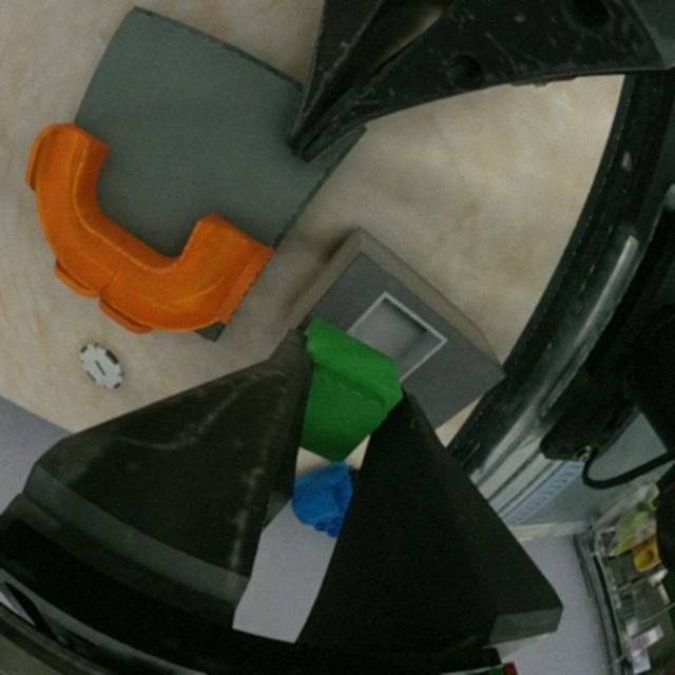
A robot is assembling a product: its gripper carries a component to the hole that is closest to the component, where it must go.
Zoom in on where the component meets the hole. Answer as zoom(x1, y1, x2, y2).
zoom(150, 240, 490, 580)
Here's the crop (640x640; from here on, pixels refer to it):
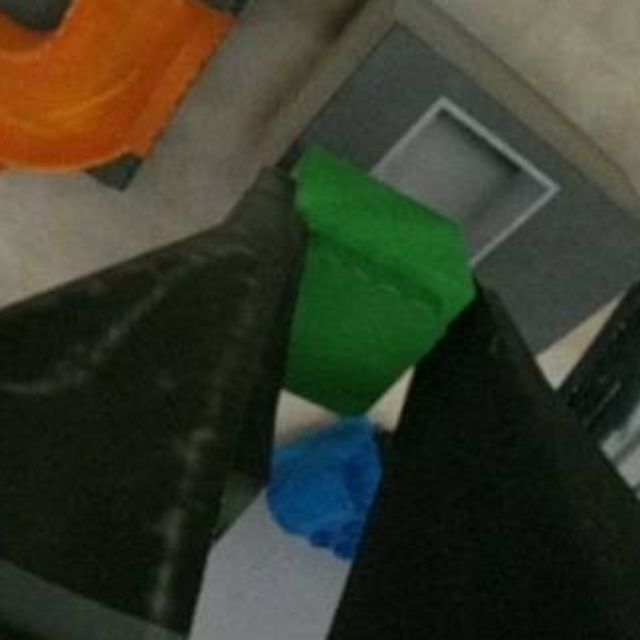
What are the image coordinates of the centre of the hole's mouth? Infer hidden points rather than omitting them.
(445,201)
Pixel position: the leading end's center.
(339,249)
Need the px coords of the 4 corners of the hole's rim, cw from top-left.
(444,104), (550,189), (446,281), (340,212)
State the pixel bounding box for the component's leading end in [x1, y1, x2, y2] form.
[227, 137, 460, 340]
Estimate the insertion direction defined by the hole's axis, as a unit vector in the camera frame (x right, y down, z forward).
[0.05, -0.55, 0.84]
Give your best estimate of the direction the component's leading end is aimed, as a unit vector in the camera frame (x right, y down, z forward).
[0.04, -0.47, 0.88]
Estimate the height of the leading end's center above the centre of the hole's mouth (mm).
22.3
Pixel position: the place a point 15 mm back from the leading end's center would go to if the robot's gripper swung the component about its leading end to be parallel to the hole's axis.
(333,310)
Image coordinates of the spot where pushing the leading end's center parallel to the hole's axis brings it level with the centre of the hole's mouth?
(346,180)
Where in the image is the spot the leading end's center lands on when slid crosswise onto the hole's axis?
(454,271)
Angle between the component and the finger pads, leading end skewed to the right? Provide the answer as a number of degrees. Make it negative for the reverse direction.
0
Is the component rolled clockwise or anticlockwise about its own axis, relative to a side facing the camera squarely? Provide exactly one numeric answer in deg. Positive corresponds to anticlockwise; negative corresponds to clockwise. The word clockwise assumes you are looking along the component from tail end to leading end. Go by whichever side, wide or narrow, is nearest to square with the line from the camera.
-26
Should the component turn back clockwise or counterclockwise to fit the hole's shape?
clockwise
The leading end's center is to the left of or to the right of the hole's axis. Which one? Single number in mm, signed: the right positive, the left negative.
-20.5
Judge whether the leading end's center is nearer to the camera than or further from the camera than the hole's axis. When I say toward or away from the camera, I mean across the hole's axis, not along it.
nearer
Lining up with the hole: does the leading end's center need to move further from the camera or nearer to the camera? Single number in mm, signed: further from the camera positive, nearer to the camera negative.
5.7
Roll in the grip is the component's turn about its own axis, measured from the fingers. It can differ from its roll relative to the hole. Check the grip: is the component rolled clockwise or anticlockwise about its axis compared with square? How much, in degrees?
1 deg clockwise
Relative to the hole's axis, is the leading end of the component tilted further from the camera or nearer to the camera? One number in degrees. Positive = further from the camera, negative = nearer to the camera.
5
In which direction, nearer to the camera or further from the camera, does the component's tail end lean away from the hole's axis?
nearer
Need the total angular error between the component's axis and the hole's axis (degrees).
5
